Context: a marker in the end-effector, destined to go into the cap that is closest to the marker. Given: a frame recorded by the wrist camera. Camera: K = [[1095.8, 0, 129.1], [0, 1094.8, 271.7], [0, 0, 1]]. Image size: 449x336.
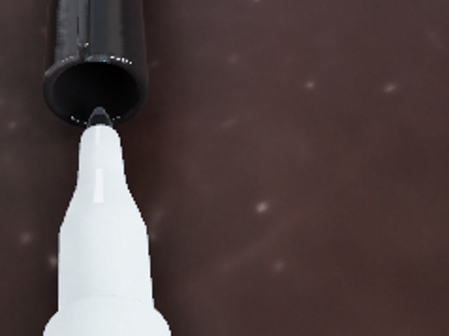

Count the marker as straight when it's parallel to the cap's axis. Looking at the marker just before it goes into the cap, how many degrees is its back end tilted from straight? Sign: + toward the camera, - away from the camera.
+11°
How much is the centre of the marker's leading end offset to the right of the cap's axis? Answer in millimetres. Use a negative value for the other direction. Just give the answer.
0.4
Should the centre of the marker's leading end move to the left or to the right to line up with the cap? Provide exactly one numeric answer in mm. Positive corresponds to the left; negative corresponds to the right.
0.4
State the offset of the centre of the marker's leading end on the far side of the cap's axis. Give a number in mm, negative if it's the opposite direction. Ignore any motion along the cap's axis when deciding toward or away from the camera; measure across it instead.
2.2
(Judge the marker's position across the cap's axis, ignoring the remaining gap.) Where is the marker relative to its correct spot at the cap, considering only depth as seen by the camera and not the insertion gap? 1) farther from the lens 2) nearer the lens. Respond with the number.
1
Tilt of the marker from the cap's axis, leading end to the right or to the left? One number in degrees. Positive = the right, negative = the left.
-1
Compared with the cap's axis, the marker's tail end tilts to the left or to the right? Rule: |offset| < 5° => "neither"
neither
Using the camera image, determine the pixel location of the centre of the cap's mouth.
(95, 94)
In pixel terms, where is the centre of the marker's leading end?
(99, 109)
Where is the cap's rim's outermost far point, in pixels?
(95, 123)
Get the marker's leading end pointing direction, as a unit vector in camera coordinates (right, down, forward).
[-0.04, -0.70, 0.72]
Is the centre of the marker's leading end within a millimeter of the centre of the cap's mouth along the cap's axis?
Yes
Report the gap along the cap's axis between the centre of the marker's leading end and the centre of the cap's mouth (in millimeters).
0.1 mm
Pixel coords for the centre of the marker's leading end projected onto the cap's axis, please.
(95, 94)
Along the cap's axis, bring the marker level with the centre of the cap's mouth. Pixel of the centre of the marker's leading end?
(99, 108)
